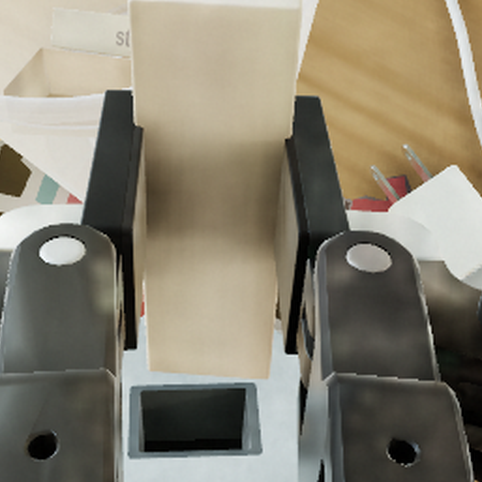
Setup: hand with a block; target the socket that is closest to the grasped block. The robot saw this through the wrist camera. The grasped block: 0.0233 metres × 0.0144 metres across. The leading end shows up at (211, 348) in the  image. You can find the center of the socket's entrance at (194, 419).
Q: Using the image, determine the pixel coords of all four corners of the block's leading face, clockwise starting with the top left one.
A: (157, 318), (271, 326), (269, 381), (147, 372)

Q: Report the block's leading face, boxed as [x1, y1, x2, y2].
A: [147, 318, 271, 381]

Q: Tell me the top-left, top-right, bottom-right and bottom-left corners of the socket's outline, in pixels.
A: (139, 390), (246, 387), (251, 449), (138, 452)

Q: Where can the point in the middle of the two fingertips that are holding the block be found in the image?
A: (211, 146)

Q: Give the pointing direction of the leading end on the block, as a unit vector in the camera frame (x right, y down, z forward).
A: [-0.02, 0.77, 0.63]

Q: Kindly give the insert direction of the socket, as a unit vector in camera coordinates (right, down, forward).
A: [-0.03, 0.69, 0.72]

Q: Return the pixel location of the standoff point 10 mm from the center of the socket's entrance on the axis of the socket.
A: (194, 394)

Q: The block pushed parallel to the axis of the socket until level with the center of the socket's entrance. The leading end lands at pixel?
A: (208, 417)

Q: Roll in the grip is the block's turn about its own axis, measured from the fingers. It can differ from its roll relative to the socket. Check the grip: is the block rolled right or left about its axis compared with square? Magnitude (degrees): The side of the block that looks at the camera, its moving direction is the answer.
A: Left, 5 degrees

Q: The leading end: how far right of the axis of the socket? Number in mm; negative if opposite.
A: 3.2

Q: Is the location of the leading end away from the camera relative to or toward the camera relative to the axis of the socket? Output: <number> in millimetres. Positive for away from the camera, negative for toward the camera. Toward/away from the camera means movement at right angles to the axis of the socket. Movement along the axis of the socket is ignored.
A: 0.6

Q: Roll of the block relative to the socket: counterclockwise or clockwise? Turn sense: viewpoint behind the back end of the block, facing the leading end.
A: Clockwise

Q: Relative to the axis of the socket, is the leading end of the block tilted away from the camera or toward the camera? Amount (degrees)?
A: Toward, 7 degrees

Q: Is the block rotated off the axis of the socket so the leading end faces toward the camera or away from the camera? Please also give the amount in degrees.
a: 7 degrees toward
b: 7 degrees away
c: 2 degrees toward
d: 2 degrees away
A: a

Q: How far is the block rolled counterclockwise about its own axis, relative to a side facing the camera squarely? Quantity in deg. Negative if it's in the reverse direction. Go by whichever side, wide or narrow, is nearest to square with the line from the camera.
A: -4
